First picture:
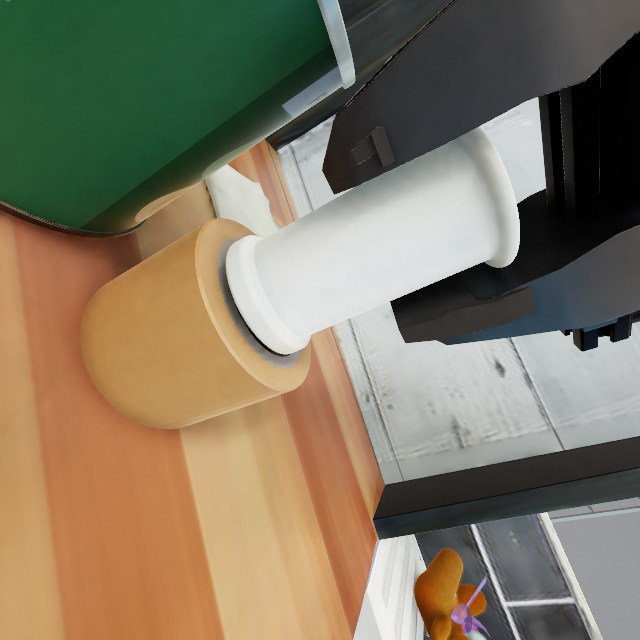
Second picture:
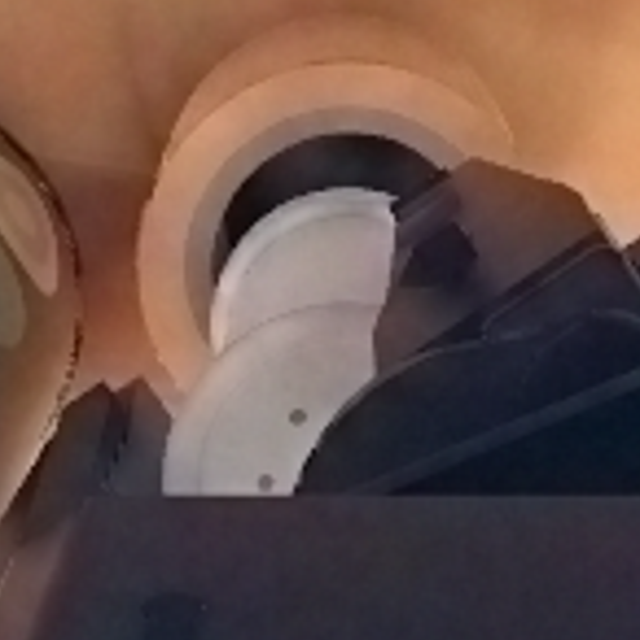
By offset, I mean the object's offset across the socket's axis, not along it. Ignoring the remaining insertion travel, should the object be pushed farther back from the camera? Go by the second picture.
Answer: No.

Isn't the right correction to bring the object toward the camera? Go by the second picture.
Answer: Yes

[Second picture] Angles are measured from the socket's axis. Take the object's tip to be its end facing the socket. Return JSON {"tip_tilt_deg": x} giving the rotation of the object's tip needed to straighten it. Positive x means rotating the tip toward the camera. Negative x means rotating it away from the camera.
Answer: {"tip_tilt_deg": 2}

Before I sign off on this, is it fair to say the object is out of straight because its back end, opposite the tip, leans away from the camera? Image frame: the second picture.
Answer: No

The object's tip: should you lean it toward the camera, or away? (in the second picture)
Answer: toward
